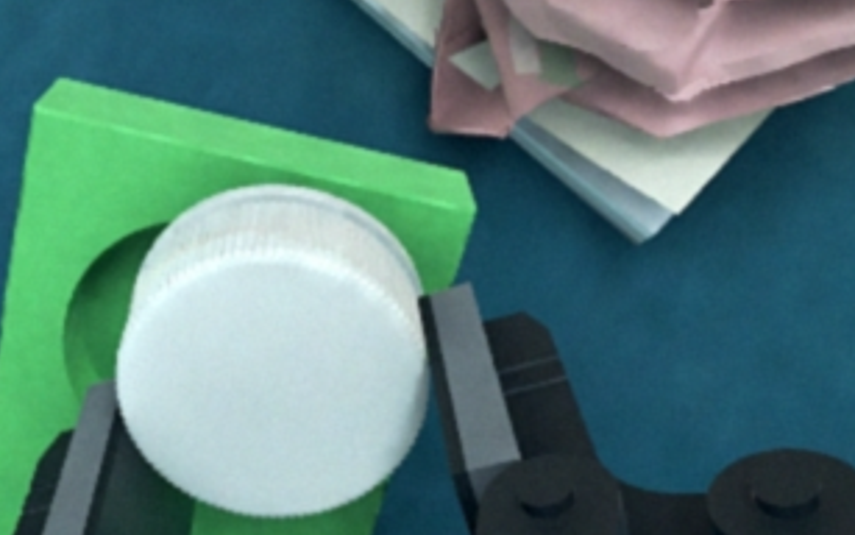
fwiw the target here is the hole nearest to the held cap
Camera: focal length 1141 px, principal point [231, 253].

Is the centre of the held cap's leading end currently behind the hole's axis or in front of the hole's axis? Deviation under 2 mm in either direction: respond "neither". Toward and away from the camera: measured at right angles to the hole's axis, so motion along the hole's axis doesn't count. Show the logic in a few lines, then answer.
Leading end at [277, 320], hole at [202, 353]
Gap along the axis ≈ 5.6 mm
Pushed straight in, it lands at [279, 302]
Its miss has a component of 63.8 px toward the viewer
Scale that way ≈ 6.62 px/mm
Offset = 63.8 / 6.62 = 9.6 mm
So: in front
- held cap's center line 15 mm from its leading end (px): [272, 380]
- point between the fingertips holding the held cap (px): [300, 418]
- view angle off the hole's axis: 28°
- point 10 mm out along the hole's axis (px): [193, 388]
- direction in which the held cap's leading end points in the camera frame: [0.08, -0.42, 0.91]
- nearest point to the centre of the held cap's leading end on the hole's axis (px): [197, 372]
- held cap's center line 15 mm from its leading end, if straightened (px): [270, 376]
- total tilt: 2°
